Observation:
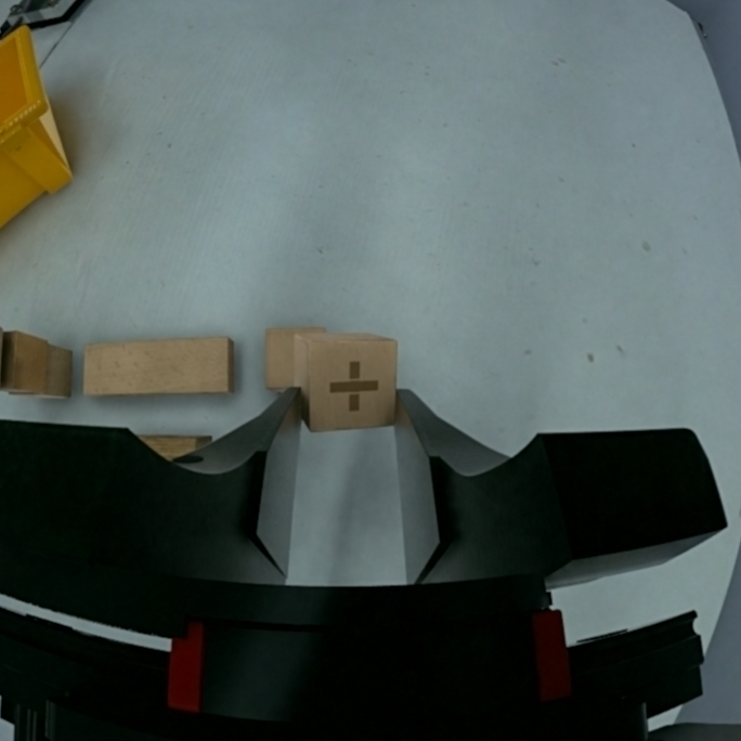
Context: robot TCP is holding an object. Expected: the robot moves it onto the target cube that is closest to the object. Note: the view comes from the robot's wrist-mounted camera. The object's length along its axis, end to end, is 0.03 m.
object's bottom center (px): (331,370)
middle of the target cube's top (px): (295,357)
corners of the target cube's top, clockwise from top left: (264,327), (325,326), (326,387), (264,389)
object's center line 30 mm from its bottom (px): (354,386)
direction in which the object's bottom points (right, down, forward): [-0.32, -0.17, 0.93]
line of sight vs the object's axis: 17°

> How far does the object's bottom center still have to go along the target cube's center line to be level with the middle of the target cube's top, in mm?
Hard to tell from nearly end-on: about 30 to 52 mm. A side view would settle it.
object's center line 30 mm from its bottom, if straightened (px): (332,360)
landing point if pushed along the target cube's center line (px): (330,380)

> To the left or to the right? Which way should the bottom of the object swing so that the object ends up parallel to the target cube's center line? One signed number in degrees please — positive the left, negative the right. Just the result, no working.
-14

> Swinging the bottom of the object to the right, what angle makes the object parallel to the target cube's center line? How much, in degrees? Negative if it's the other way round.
+14

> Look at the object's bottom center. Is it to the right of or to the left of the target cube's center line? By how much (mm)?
right, 18 mm

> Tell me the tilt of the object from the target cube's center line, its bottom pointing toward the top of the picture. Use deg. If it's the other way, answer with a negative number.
+16

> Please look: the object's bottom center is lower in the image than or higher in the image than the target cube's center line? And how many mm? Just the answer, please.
lower, 11 mm

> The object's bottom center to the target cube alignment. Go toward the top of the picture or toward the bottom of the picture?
up
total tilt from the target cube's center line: 21°
